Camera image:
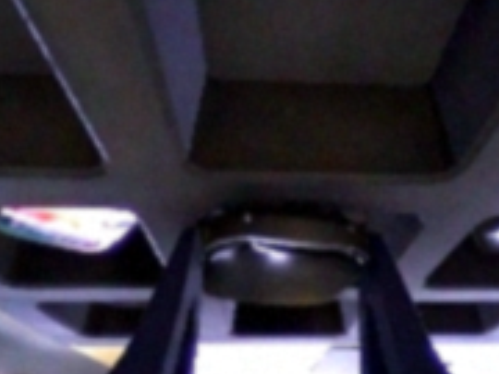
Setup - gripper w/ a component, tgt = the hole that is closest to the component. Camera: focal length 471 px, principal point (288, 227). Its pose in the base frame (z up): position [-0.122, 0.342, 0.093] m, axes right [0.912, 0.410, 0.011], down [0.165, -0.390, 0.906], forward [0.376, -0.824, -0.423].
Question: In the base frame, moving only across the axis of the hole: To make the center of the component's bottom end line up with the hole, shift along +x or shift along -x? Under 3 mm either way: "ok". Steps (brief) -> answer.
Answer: Move right ≈ 7.6 mm, along [0.91, 0.42, 0.00]
Move to the far side ≈ 21.0 mm, along [0.42, -0.91, 0.00]
x: 7.6 × 0.91 + 21.0 × 0.42 = 15.7 mm
Answer: +x

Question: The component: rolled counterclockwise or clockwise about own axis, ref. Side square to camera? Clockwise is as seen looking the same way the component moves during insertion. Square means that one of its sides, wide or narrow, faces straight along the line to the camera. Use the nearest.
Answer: Clockwise

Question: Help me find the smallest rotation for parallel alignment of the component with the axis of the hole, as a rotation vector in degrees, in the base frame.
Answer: [-2, 1, 0]

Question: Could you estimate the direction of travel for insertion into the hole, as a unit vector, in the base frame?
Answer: [0.00, 0.00, -1.00]

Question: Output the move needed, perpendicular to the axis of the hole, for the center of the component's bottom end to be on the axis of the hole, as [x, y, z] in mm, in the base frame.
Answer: [15.8, -15.8, 0.0]

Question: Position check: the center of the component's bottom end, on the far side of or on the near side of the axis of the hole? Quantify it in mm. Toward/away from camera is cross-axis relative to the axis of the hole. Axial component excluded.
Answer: Unclear from this view: somewhere between 24.0 mm to the near side and 13.0 mm to the near side. A closer look or another angle would help.
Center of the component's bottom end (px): (278, 240)
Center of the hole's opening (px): (304, 258)
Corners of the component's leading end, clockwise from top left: (219, 197), (370, 214), (320, 271), (207, 261)
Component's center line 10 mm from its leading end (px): (277, 274)
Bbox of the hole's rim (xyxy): [195, 210, 432, 289]
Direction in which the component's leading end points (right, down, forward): [0.02, -0.91, 0.41]
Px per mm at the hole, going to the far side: 1.1
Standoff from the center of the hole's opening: 2.8 mm
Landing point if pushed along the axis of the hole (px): (278, 231)
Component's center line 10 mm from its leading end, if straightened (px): (278, 274)
